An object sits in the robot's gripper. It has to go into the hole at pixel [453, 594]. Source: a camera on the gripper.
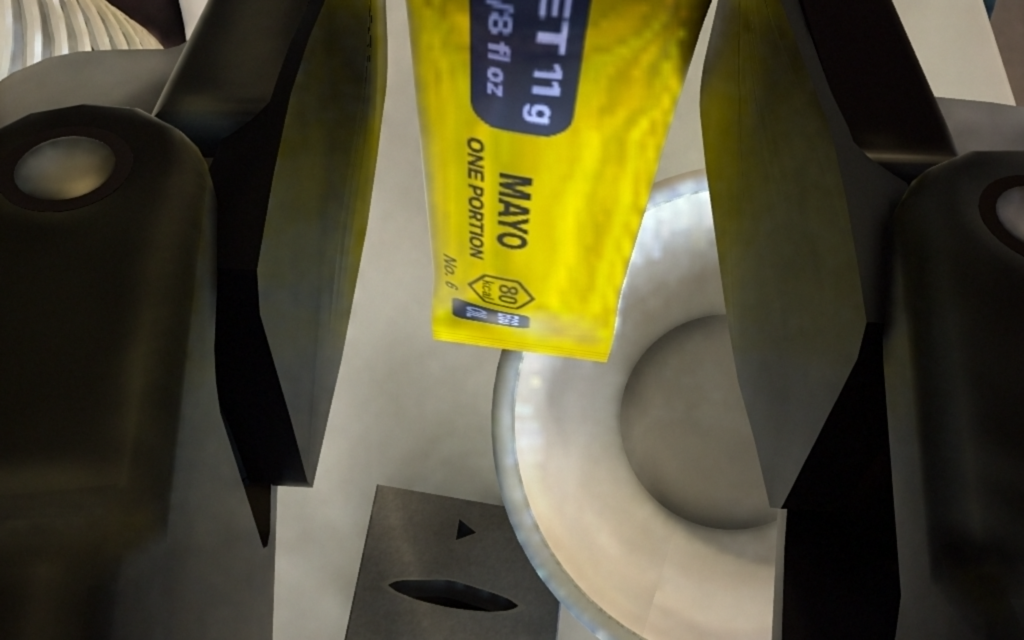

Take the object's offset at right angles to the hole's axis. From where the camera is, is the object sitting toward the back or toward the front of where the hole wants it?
back

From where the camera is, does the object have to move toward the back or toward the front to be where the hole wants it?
front

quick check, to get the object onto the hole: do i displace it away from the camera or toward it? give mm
toward the camera, 22 mm

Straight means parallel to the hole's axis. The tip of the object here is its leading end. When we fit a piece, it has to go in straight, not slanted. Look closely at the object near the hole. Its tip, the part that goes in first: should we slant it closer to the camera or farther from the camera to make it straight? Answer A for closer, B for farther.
A

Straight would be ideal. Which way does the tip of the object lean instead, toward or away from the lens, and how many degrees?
Away from the lens, 6°

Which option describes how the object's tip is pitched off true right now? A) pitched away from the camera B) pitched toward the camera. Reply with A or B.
A

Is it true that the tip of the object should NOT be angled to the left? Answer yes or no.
no

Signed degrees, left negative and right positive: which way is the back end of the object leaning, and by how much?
-5°

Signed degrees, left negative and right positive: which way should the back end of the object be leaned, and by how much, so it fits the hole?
+5°
